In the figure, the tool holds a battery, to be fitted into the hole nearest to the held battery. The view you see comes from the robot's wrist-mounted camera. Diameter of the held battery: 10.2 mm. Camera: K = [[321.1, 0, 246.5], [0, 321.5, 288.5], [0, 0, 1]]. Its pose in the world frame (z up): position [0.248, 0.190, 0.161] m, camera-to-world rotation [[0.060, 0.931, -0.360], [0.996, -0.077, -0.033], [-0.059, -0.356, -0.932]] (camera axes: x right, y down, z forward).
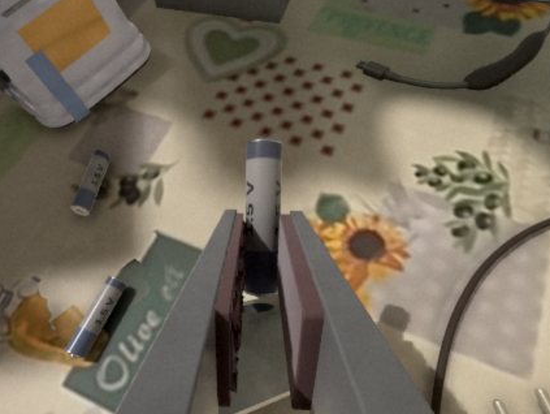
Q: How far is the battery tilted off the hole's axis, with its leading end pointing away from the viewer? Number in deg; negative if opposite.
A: -1
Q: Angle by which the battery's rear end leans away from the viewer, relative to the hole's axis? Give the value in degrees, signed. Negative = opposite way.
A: 1
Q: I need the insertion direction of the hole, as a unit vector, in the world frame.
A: [0.84, 0.00, -0.54]
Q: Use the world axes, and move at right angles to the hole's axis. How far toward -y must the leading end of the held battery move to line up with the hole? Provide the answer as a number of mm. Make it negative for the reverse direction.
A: 2.0
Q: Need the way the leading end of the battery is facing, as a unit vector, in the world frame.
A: [0.85, -0.09, -0.52]
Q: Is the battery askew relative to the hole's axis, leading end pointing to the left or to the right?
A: left
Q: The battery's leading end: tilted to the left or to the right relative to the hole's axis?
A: left
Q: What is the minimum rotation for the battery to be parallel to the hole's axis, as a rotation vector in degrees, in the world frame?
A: [3, 1, 5]
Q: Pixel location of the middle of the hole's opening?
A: [255, 307]
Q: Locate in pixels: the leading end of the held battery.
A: [261, 296]
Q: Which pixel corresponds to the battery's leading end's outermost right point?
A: [277, 297]
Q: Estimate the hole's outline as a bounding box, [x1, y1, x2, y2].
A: [237, 303, 273, 312]
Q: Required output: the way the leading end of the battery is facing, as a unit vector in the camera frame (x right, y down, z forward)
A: [-0.01, 0.98, 0.19]
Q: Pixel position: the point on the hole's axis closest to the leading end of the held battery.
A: [254, 297]
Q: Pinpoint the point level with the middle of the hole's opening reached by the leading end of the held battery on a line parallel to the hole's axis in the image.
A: [261, 307]
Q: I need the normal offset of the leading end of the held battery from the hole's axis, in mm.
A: 2.0 mm
